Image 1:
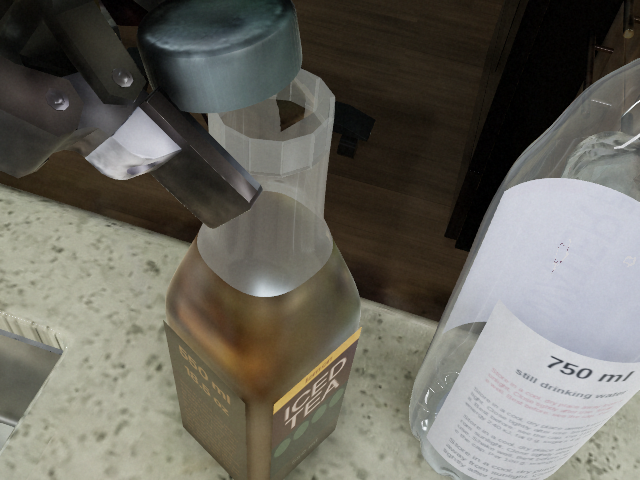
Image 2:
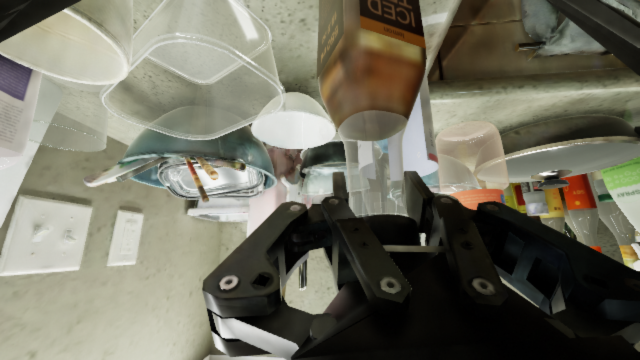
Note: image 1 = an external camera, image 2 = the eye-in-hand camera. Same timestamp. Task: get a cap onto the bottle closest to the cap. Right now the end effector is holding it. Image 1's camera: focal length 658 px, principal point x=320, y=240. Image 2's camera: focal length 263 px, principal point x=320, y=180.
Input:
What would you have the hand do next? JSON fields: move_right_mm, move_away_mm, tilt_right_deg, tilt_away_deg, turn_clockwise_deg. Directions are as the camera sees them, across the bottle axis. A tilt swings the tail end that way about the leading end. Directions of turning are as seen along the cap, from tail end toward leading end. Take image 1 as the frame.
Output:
{"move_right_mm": 12.3, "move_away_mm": -3.8, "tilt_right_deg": 12, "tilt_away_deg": -6, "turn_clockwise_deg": 0}
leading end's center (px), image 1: x=226, y=69
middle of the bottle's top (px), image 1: x=272, y=101
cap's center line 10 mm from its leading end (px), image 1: x=218, y=35
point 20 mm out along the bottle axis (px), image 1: x=274, y=38
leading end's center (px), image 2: x=379, y=227
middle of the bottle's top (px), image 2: x=378, y=216
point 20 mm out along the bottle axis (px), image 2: x=380, y=250
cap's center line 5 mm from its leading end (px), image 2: x=380, y=235
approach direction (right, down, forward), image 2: [-0.01, -0.97, 0.26]
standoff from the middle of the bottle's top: 7.3 mm
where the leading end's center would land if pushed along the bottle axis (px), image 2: x=378, y=214
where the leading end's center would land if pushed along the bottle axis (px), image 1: x=227, y=91

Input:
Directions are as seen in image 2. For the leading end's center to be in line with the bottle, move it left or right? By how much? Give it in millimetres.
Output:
left, 0.5 mm
